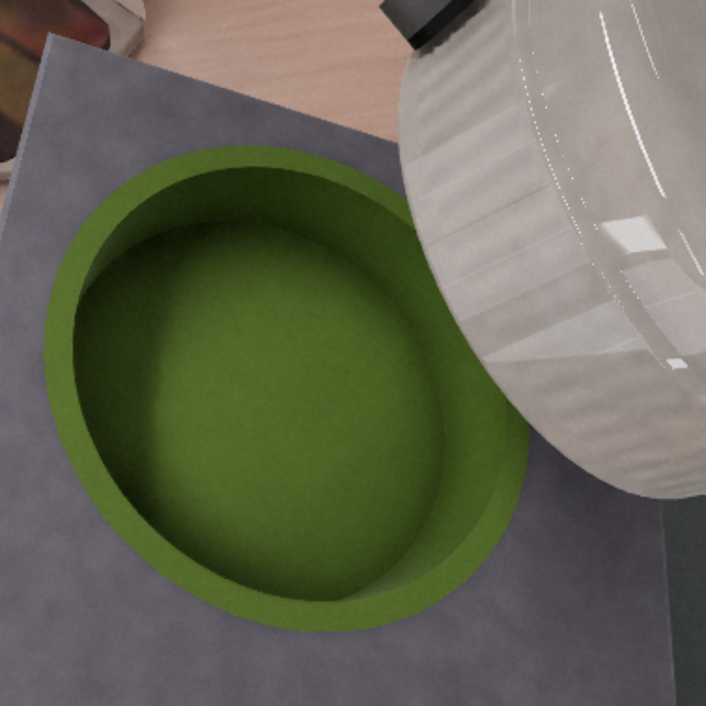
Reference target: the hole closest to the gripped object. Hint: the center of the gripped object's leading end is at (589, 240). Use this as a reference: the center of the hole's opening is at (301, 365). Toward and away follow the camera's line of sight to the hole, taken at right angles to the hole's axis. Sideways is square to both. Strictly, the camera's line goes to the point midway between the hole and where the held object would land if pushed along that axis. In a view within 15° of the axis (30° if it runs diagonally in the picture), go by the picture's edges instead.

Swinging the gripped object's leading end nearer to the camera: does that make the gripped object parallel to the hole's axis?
No
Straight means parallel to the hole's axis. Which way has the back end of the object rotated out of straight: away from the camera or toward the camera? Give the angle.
Away from the camera, 12°
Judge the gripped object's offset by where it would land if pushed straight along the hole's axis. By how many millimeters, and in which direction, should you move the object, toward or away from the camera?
25.8 mm toward the camera
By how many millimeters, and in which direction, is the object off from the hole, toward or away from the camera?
25.8 mm away from the camera
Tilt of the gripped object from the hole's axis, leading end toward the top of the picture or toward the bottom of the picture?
Up
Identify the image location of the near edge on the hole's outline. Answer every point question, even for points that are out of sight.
(123, 494)
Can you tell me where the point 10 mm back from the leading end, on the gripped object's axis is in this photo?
(671, 199)
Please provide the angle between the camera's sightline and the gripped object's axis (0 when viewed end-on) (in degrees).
66
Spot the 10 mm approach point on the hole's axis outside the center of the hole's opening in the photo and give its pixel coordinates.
(332, 339)
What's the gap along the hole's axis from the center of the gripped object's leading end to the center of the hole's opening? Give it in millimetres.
30.5 mm
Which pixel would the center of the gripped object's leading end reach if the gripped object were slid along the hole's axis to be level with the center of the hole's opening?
(444, 338)
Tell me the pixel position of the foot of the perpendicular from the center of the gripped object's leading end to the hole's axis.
(414, 268)
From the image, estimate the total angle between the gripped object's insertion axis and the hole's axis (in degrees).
15
